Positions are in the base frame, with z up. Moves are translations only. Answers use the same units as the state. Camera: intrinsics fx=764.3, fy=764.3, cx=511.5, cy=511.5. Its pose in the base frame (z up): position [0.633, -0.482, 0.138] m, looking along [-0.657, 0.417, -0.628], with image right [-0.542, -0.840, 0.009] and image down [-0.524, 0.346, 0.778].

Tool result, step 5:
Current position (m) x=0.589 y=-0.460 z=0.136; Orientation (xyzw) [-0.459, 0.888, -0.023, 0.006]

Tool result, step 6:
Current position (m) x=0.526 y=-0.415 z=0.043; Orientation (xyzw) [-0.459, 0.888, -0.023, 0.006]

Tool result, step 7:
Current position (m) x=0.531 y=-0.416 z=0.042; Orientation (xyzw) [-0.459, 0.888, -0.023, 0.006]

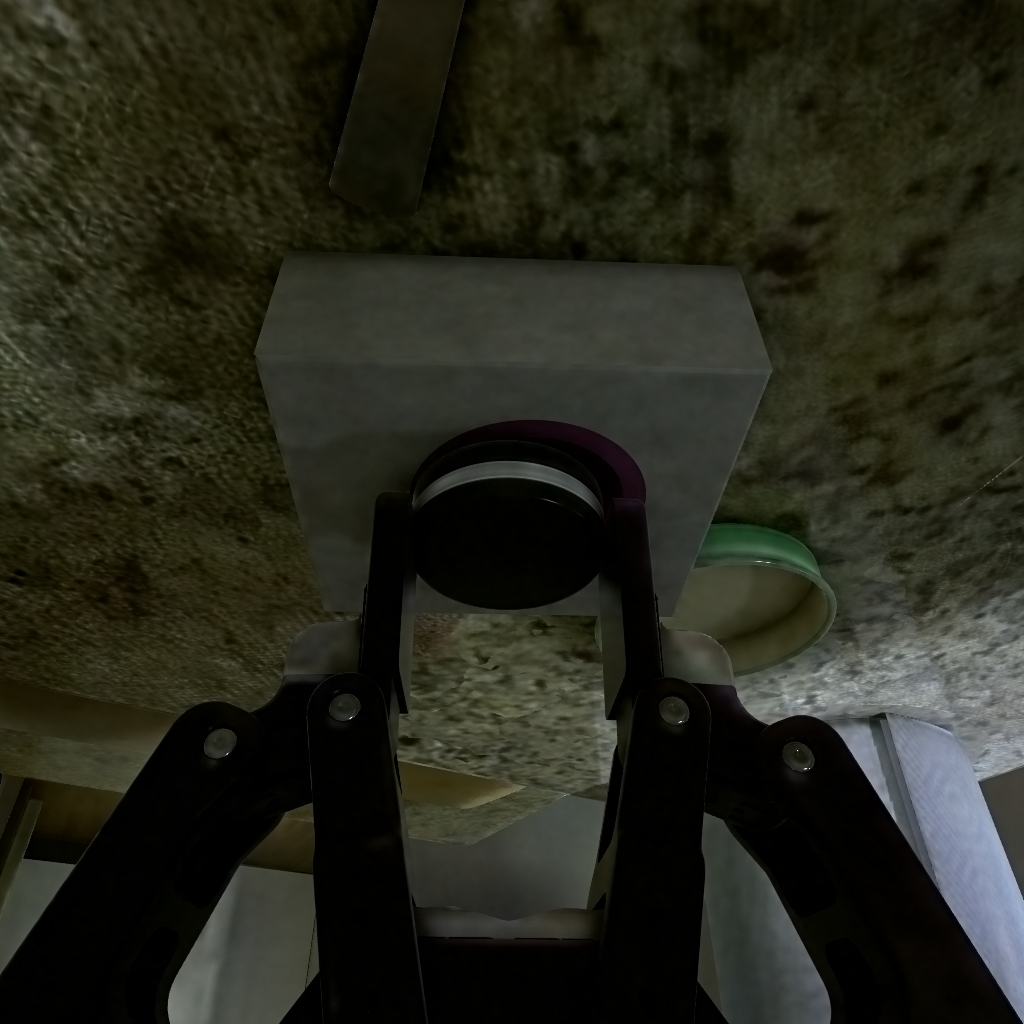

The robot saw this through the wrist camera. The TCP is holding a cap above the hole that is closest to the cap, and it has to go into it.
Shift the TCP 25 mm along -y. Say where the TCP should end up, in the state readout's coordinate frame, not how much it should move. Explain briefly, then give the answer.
Now at x=0.531 y=-0.416 z=0.042
Move by x=0.000 y=-0.025 z=0.000
x: 0.531 + 0.000 = 0.531
y: -0.416 - 0.025 = -0.441
z: 0.042 + 0.000 = 0.042
So: x=0.531 y=-0.441 z=0.042

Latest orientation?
[-0.459, 0.888, -0.023, 0.006]
